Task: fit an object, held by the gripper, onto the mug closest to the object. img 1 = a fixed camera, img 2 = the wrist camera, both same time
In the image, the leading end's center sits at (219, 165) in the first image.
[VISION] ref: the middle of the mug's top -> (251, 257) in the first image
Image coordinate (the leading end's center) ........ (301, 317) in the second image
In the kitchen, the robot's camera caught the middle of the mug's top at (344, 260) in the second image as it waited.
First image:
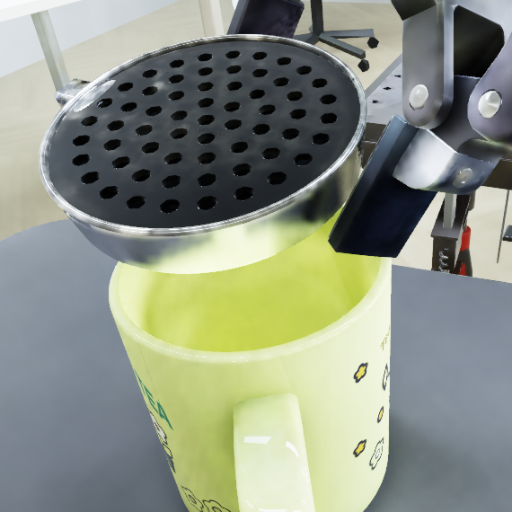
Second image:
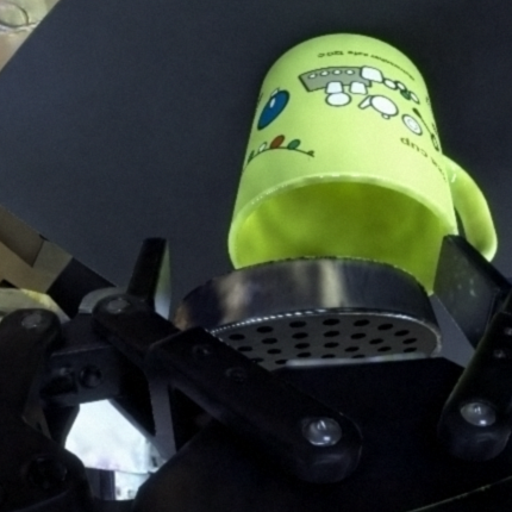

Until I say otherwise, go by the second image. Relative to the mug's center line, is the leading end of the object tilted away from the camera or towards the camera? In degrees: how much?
8.3° towards
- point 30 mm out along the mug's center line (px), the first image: (237, 170)
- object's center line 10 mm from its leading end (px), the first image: (211, 138)
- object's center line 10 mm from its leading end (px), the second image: (304, 344)
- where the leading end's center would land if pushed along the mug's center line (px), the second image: (305, 257)
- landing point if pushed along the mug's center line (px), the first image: (232, 237)
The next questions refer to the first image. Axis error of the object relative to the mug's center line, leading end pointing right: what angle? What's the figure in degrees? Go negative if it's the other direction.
+4.2
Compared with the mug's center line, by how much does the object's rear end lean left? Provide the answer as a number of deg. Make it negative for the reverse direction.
+4.2
